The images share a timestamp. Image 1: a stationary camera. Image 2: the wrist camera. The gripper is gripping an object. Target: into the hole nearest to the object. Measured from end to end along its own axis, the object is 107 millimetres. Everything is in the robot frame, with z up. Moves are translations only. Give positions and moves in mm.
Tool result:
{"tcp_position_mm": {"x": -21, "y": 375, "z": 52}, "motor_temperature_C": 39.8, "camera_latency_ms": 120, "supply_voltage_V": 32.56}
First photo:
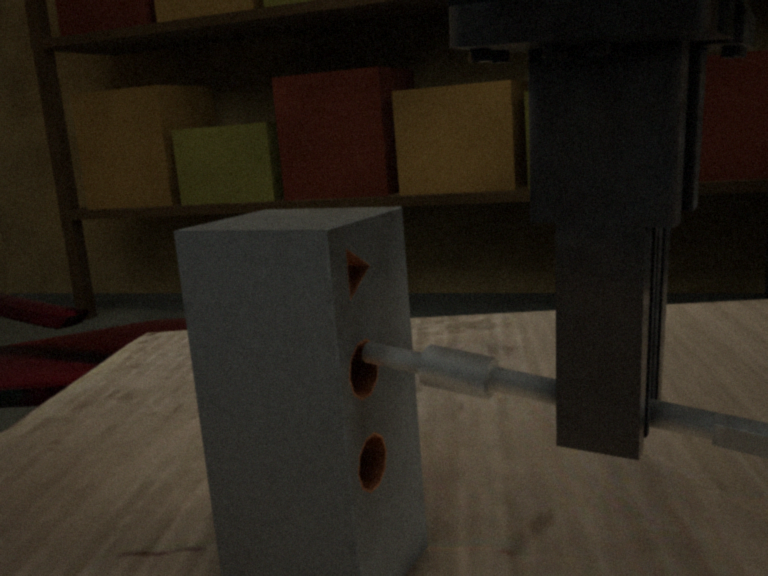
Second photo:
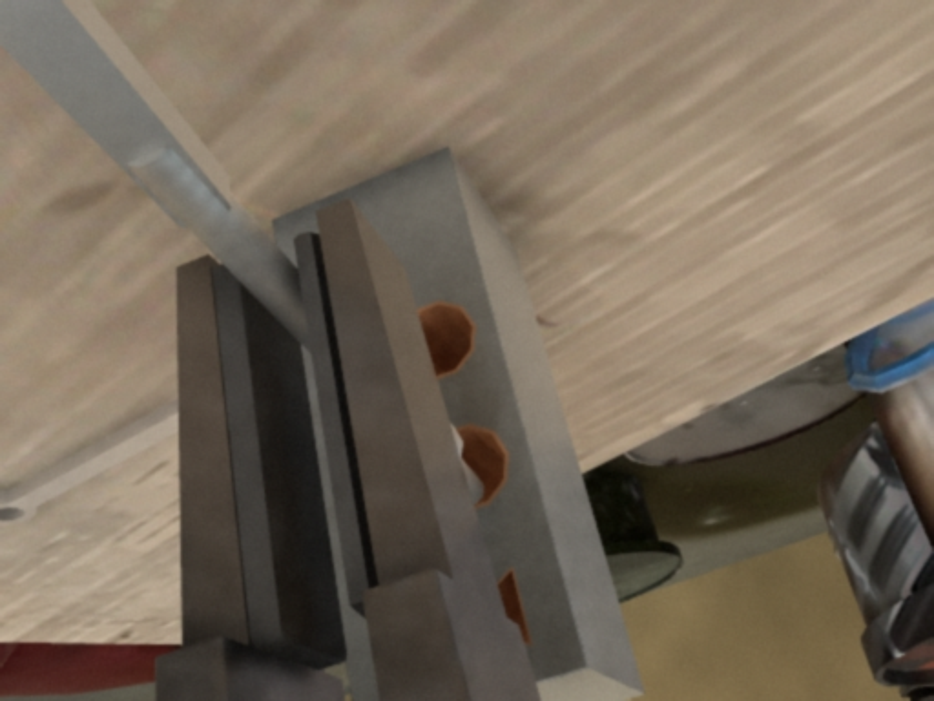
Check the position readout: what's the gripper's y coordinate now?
375 mm

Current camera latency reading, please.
120 ms
